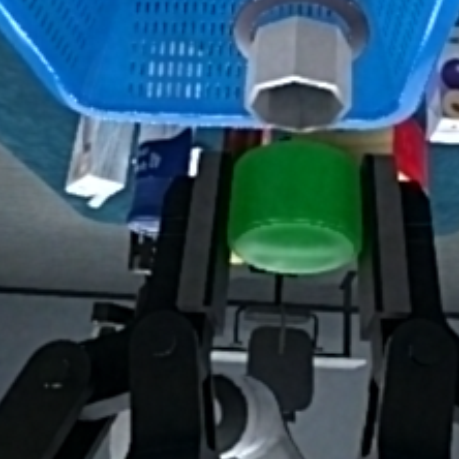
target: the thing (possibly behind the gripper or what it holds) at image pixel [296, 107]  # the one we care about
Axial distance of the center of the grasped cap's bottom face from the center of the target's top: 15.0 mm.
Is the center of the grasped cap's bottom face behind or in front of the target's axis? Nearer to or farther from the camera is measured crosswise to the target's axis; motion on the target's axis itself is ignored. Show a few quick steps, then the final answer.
Leading end at [296, 178], target at [296, 107]
Gap along the axis ≈ 15.0 mm
Pushed straight on, it lands at [299, 123]
Its miss has a component of 15.7 px away from the viewer
Scale that way ≈ 2.08 px/mm
Offset = 15.7 / 2.08 = 7.5 mm
=> behind

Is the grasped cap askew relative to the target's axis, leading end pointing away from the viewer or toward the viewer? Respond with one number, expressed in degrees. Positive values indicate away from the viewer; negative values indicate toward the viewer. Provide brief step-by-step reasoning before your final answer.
If it were straight, the grasped cap would be seen about 67° from end-on
It's seen about 58° from end-on
Its rear end leans 67 - 58 = 9° toward the viewer, so its leading end points away from the viewer
=> +9
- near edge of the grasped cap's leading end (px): [298, 140]
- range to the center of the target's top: 12.9 cm
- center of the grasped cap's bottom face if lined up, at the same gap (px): [294, 165]
